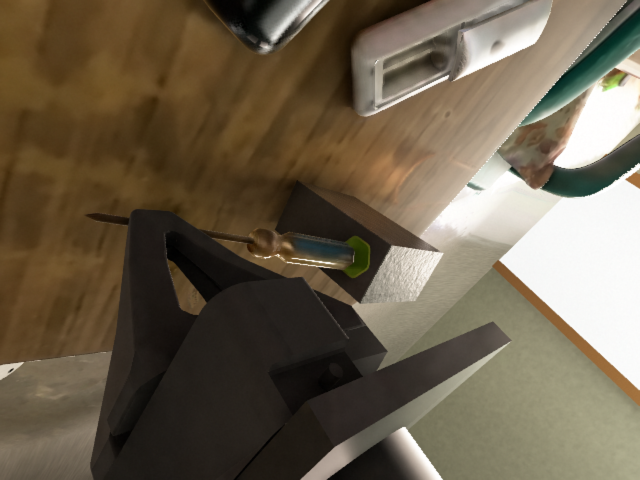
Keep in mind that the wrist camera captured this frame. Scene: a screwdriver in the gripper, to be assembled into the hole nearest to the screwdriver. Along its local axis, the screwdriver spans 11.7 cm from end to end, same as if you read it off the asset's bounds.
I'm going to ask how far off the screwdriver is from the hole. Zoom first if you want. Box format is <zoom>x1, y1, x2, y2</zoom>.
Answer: <zoom>260, 190, 380, 310</zoom>
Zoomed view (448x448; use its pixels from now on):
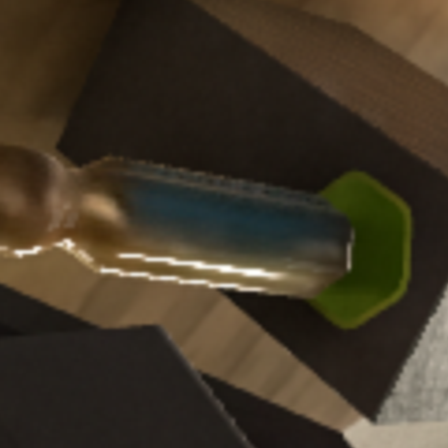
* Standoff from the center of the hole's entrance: 2.2 mm
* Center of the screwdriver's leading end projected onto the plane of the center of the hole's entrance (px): (341, 249)
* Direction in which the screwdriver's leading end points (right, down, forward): [0.75, 0.14, 0.64]
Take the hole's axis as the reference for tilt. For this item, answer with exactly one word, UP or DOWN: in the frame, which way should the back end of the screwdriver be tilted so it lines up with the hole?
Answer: DOWN
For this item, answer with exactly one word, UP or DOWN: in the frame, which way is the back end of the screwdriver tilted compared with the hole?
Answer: UP
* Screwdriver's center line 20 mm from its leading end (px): (218, 231)
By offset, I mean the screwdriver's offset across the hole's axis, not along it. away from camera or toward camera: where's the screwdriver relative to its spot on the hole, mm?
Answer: away from camera, 1.7 mm
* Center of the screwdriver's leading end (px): (331, 248)
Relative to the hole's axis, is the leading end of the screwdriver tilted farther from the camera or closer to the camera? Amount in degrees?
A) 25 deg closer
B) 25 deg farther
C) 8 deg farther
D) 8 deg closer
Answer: D
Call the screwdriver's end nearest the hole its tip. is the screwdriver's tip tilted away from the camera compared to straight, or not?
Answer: no
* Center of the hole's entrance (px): (351, 249)
